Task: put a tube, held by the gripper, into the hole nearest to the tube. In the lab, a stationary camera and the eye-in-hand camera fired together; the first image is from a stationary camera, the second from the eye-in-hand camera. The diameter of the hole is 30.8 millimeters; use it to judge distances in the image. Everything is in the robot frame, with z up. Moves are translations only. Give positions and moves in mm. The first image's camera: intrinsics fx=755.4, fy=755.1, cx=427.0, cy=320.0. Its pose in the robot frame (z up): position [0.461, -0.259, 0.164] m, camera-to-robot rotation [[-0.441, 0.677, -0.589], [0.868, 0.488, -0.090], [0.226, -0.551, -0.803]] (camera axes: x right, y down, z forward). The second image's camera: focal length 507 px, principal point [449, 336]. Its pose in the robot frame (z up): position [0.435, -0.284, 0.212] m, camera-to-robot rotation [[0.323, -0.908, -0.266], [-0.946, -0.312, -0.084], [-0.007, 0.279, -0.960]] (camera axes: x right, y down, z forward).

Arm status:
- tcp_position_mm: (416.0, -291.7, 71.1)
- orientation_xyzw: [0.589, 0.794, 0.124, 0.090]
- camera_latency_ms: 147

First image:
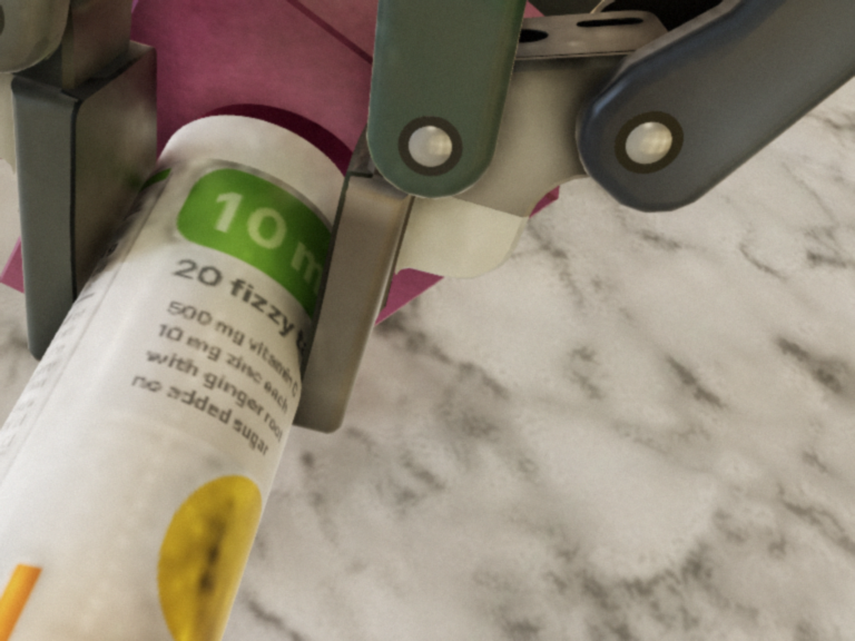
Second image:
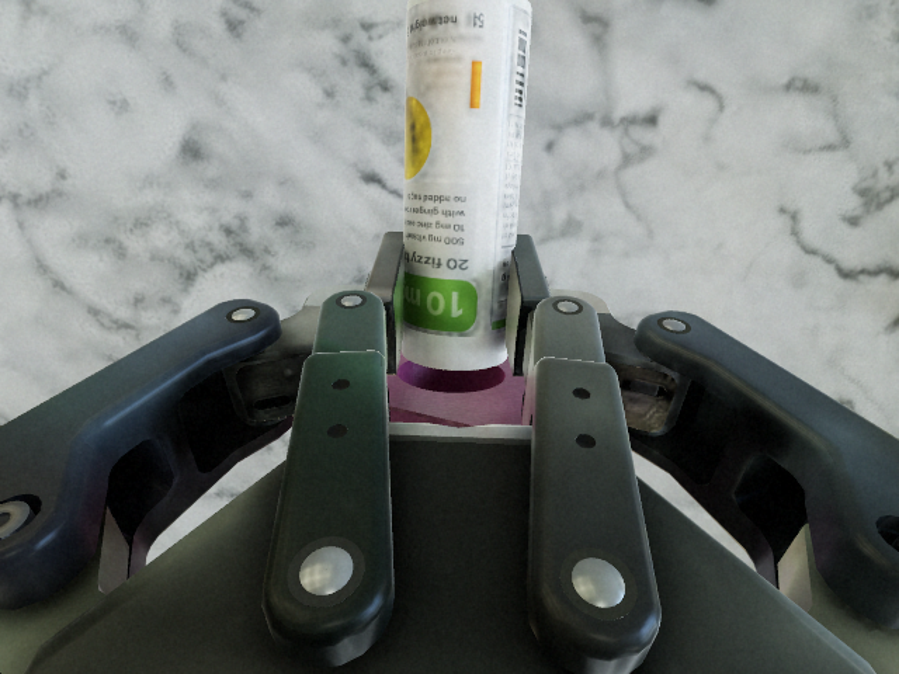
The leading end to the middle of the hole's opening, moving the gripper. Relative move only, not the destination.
(-7.5, -1.5, -5.1)
